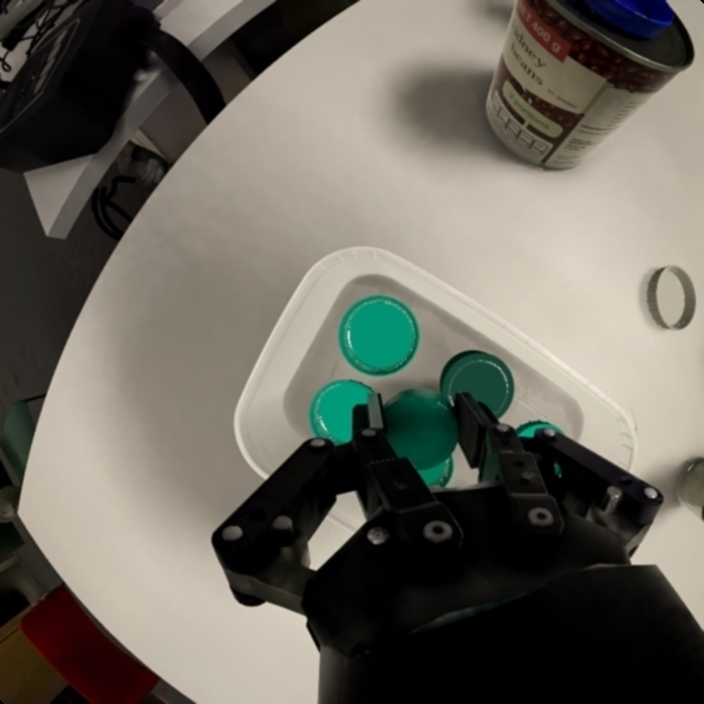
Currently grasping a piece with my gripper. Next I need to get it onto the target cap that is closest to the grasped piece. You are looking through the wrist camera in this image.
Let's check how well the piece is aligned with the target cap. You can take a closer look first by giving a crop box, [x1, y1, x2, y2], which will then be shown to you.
[250, 250, 560, 560]
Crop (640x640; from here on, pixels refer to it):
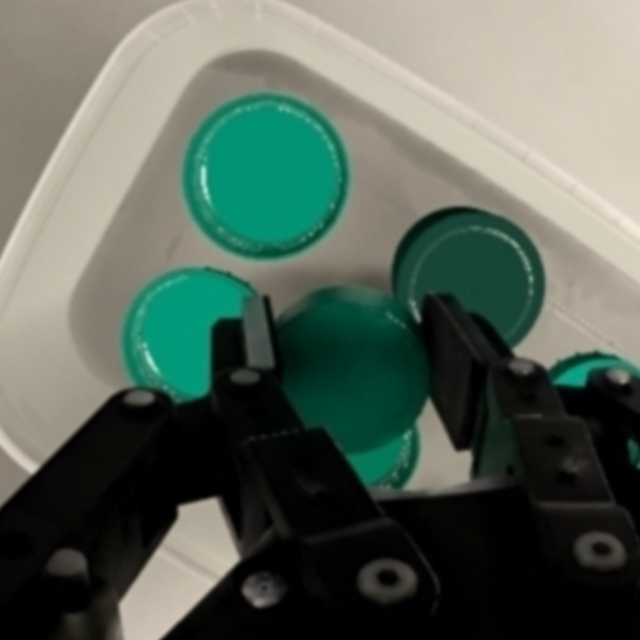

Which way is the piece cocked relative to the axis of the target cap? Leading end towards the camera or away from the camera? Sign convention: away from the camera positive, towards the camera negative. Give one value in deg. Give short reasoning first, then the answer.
Leading end at (345, 364)
10 mm back along its center line: (344, 383)
If it were straight, that would be at (345, 377)
The difference has a component of 5.3 px away from the camera
At about 4.02 px/mm, that's 5.3 / 4.02 = 1.3 mm
Its rear end leans asin(1.3 / 10) = 7° that way, so its leading end points towards the camera
Final answer: -7

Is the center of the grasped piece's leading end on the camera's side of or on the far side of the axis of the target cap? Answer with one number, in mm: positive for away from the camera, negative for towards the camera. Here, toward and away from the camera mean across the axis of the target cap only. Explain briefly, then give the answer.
Leading end at (345, 364), target cap at (343, 451)
Gap along the axis ≈ 4.4 mm
Pushed straight on, it lands at (345, 358)
Its miss has a component of 92.8 px towards the camera
Scale that way ≈ 3.58 px/mm
Offset = 92.8 / 3.58 = 25.9 mm
Final answer: -25.9

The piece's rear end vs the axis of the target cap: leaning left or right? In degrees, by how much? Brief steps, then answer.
Leading end at (345, 364)
10 mm back along its center line: (344, 383)
If it were straight, that would be at (345, 377)
The difference has a component of 1.3 px left
At about 4.29 px/mm, that's 1.3 / 4.29 = 0.3 mm
Its rear end leans asin(0.3 / 10) = 2° that way, so its leading end points right
Final answer: 2 deg left

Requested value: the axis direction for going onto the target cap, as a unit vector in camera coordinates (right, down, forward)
[0.17, -0.10, 0.98]

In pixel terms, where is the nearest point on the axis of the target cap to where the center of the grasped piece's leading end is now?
(343, 459)
